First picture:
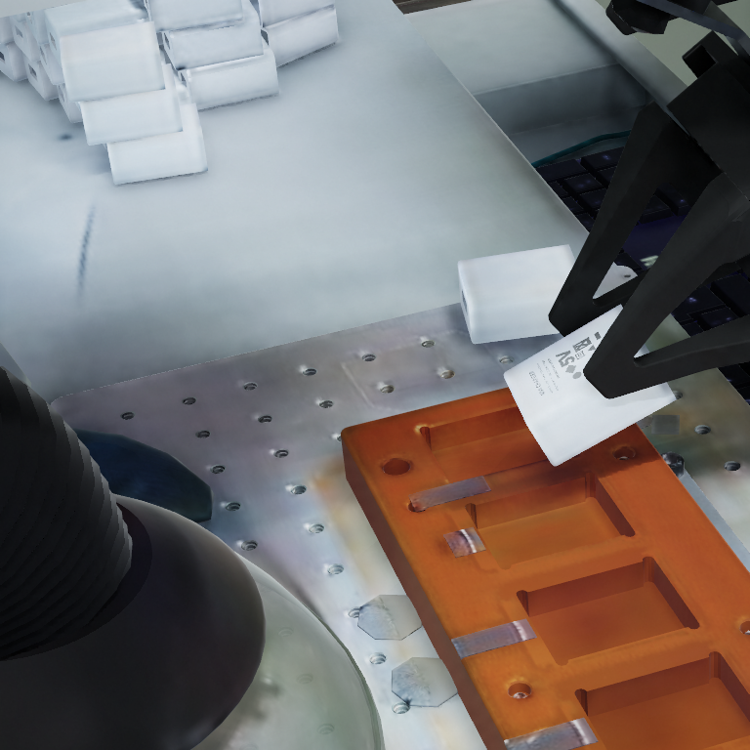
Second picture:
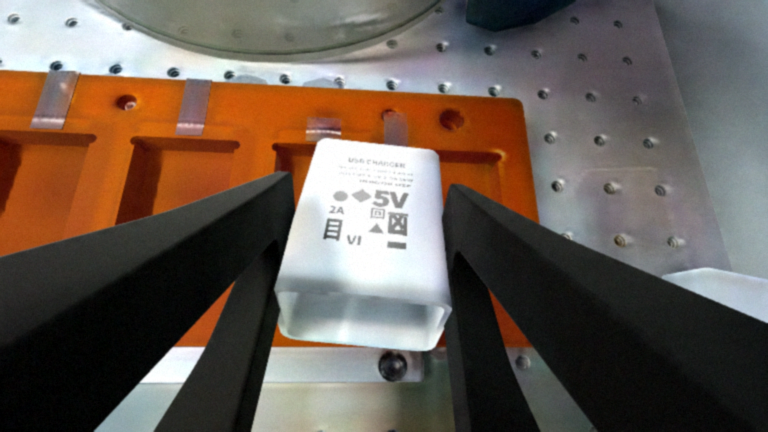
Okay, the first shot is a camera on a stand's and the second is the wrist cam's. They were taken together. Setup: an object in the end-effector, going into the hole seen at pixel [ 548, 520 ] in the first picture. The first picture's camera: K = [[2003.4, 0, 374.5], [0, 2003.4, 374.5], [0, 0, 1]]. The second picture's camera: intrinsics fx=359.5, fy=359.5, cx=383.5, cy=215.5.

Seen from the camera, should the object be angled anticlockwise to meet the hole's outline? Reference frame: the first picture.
Yes
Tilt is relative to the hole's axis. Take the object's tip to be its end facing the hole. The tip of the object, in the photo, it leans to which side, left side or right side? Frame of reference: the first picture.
right
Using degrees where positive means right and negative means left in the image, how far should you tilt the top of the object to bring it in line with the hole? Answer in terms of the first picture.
22°
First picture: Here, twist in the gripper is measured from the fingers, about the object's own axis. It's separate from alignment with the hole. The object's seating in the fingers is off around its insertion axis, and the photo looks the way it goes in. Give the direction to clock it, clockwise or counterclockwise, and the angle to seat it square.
counterclockwise, 2°
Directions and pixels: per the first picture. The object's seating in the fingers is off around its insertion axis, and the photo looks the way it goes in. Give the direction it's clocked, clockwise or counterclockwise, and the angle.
clockwise, 2°
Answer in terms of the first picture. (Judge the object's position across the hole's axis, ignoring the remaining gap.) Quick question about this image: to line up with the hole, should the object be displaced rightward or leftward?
It should be displaced leftward.
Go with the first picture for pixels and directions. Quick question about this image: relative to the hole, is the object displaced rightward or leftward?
It's displaced rightward.
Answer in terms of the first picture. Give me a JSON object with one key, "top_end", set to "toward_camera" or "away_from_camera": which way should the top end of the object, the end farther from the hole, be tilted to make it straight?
{"top_end": "away_from_camera"}
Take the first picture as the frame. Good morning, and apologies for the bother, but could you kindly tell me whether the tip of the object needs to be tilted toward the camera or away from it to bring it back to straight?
Toward
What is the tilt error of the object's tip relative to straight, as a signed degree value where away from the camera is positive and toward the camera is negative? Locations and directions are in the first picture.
+8°
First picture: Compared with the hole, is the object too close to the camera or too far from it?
Too far
